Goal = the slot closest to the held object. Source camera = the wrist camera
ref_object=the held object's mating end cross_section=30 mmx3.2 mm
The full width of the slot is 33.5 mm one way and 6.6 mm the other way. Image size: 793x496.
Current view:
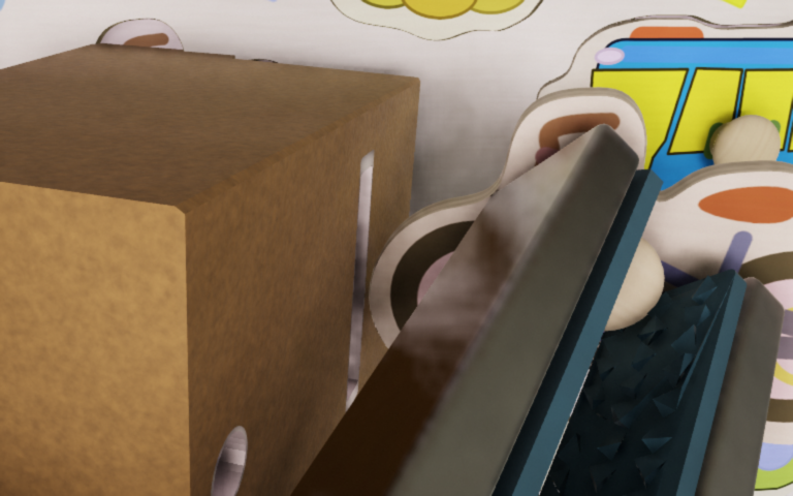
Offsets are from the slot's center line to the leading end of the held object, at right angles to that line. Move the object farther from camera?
No

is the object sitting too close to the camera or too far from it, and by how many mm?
too far from the camera, 2 mm

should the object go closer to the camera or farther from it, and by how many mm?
closer to the camera, 2 mm
